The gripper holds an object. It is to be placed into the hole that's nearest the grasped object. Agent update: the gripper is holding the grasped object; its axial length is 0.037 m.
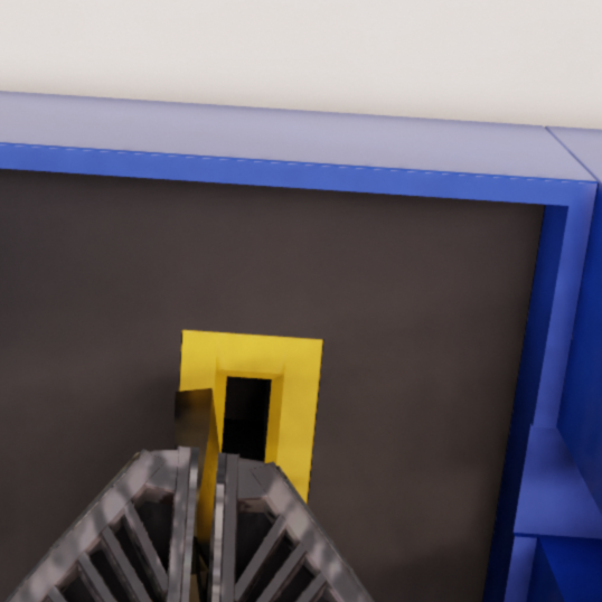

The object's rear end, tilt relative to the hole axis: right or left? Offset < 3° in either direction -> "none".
none

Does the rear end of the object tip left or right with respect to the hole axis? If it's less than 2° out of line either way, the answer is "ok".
ok

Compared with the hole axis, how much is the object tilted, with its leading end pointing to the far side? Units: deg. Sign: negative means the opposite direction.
0

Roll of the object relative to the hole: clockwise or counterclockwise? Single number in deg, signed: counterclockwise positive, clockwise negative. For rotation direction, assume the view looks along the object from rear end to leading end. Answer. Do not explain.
10

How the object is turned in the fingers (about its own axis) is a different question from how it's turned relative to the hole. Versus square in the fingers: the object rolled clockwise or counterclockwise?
counterclockwise

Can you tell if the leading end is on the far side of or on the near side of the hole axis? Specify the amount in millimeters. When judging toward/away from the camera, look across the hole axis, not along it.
4.9 mm to the near side

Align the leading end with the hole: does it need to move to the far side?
yes

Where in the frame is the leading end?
(199,433)

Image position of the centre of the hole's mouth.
(245,427)

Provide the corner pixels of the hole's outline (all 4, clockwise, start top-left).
(219,373), (279,377), (270,479), (212,475)

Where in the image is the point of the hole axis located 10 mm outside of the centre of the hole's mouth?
(245,462)

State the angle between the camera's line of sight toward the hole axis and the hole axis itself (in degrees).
25

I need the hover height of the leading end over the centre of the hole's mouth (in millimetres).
12.7

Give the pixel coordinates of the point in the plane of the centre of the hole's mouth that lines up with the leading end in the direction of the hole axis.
(203,390)

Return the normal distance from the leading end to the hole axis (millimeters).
7.5
